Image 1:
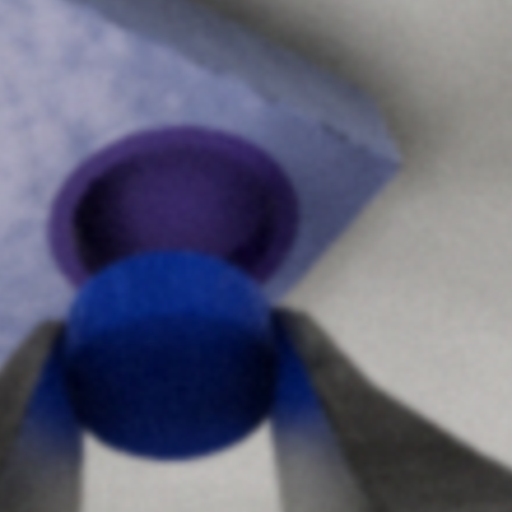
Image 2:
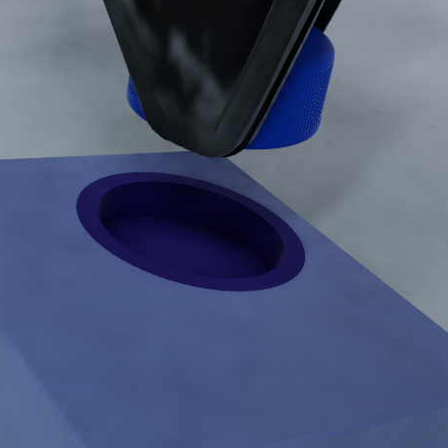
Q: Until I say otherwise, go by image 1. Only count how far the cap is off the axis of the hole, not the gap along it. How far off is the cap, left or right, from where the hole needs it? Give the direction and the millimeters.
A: 2.7 mm left
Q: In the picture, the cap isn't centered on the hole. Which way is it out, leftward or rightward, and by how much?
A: Leftward, 2.7 mm
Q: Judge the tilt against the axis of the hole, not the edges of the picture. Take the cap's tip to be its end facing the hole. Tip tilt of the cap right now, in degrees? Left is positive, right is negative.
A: -4°
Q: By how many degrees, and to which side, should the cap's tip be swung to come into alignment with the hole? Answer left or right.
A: 4 degrees, left
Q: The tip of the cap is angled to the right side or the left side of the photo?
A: It is angled to the right side.
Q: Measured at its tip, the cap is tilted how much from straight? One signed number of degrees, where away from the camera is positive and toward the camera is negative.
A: +4°
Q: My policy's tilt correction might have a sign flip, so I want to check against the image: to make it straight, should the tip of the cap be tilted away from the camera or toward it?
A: The tip should be tilted toward the camera.
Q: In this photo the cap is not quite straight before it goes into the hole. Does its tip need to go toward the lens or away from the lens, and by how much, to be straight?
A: Toward the lens, 4°
